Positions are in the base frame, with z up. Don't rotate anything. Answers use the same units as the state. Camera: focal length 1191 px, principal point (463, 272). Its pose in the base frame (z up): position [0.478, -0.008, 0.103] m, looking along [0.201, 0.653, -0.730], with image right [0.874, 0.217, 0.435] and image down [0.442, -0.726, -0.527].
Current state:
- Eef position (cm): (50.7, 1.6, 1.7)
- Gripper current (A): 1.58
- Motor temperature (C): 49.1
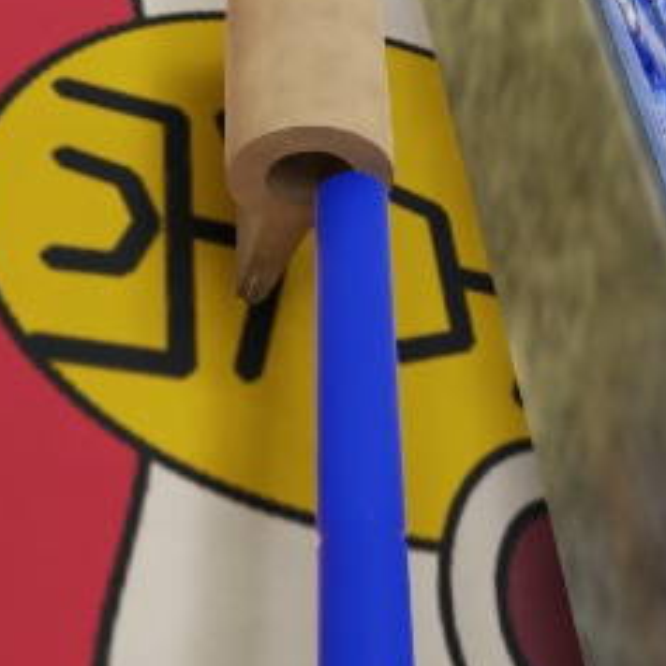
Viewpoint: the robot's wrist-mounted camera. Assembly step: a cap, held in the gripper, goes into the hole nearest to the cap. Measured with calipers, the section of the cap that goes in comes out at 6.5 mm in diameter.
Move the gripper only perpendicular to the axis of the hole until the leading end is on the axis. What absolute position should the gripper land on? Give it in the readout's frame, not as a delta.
(50.3, 1.5, 1.7)
